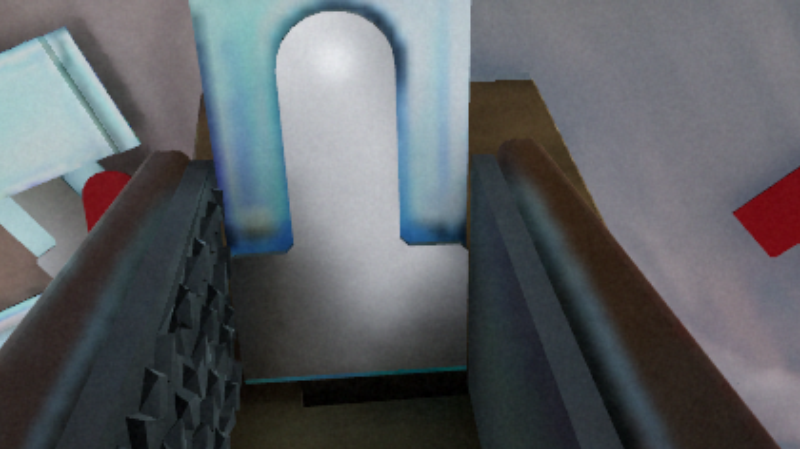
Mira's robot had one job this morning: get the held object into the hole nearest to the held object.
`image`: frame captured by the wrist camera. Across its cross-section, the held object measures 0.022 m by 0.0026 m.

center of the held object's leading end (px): (356, 373)
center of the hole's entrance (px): (413, 385)
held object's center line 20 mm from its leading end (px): (344, 204)
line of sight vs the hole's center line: 47°
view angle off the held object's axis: 49°
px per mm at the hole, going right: 9.7
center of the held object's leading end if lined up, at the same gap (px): (413, 366)
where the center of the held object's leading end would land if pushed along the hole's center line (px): (356, 392)

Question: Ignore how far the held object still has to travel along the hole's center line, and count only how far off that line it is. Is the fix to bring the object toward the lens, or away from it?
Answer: Away from the lens, 1 mm.

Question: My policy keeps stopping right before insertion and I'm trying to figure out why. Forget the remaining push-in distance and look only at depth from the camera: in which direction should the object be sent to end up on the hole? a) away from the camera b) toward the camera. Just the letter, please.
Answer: a

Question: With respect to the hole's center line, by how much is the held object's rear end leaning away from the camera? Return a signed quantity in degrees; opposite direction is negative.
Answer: 1

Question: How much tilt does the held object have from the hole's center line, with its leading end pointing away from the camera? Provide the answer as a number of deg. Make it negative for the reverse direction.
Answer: -1

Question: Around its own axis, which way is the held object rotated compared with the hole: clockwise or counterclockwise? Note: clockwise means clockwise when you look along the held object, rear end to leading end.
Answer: clockwise

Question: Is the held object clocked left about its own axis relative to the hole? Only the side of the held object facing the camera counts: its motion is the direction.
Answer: yes
